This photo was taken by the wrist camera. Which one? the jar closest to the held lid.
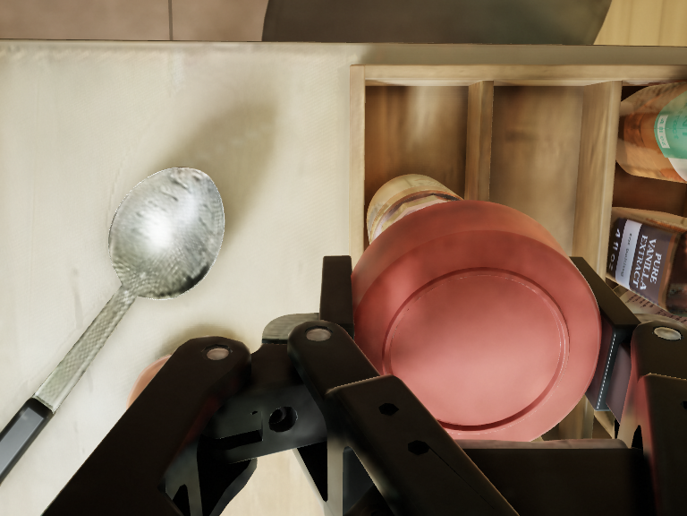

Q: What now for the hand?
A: Tilt the held lid's rear end 9.9° toward the top of the picture, pivoting on its leading end. Move the held lid 9.4 mm to the right and 8.8 mm toward the bottom of the picture. Then guide it straight on.
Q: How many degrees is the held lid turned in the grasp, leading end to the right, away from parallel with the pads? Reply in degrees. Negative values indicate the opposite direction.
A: 0.6
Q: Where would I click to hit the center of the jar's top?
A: (437, 260)
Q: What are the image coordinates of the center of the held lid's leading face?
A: (459, 312)
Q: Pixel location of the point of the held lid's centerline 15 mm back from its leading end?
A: (471, 342)
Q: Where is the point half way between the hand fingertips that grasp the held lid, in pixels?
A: (446, 284)
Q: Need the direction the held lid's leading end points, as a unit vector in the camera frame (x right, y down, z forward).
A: [-0.01, -0.36, 0.93]
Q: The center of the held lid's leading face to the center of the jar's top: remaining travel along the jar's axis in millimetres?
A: Hard to tell when looking along the axis: about 98 to 126 mm. A side view would help.
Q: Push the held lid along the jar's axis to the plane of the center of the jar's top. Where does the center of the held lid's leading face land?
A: (414, 239)
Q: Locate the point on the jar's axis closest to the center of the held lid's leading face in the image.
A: (496, 347)
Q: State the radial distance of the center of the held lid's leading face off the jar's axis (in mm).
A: 12.9 mm
